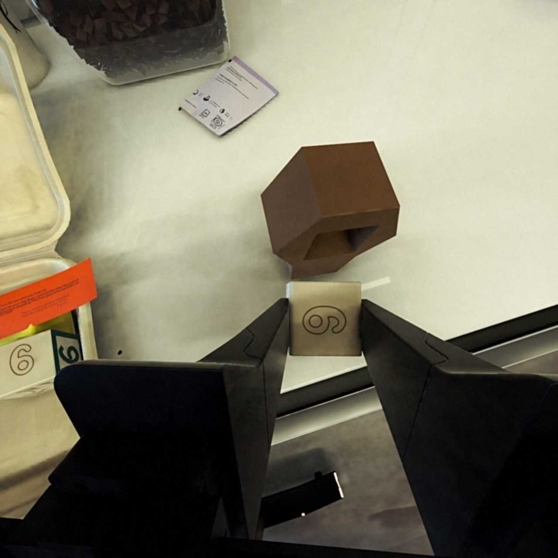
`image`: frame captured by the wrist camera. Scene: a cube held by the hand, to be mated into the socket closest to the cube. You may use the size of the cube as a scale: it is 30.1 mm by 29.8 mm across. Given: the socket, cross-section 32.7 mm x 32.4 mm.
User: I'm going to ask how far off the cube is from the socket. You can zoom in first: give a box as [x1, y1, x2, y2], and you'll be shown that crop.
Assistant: [200, 210, 420, 430]
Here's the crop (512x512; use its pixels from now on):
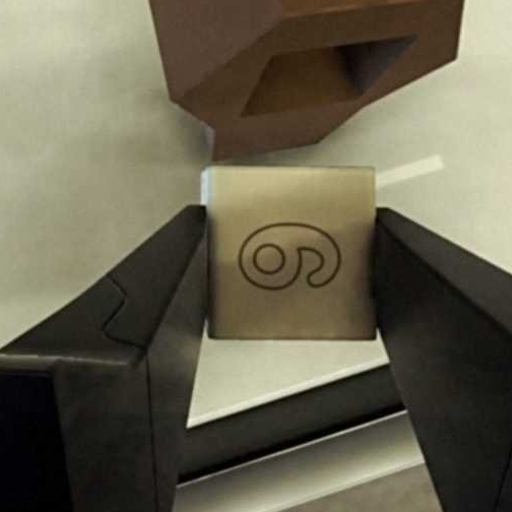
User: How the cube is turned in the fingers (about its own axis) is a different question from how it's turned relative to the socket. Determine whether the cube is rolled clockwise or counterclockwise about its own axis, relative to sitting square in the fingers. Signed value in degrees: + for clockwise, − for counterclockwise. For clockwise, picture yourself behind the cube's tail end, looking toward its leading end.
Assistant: +5
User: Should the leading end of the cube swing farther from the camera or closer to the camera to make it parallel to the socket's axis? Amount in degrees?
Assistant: farther, 9°
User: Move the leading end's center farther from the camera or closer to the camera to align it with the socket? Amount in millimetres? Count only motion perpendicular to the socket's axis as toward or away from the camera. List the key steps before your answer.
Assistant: Leading end at (277, 170), socket at (320, 80)
Gap along the axis ≈ 20.5 mm
Pushed straight in, it lands at (253, 79)
Its miss has a component of 20.5 px closer to the camera
Scale that way ≈ 1.69 px/mm
Offset = 20.5 / 1.69 = 12.1 mm
Answer: farther, 12.1 mm
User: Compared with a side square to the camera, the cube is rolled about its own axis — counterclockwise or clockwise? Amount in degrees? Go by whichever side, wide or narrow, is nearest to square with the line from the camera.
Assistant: clockwise, 10°
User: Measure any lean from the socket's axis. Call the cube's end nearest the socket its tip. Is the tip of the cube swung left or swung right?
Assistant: It's swung right.
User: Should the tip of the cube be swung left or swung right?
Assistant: It should be swung left.
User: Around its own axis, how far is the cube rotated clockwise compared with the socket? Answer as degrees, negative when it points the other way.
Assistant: -6
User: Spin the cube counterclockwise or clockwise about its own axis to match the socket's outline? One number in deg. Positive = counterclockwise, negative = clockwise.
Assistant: -6
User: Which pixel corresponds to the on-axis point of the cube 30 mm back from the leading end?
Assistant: (278, 321)
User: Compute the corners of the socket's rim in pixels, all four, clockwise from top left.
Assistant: (271, 54), (421, 33), (358, 99), (238, 118)
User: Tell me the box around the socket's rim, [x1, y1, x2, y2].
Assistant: [238, 33, 421, 118]
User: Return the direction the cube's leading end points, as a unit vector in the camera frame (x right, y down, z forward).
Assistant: [0.01, -1.00, 0.07]
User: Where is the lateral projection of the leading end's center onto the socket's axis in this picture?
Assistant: (346, 164)
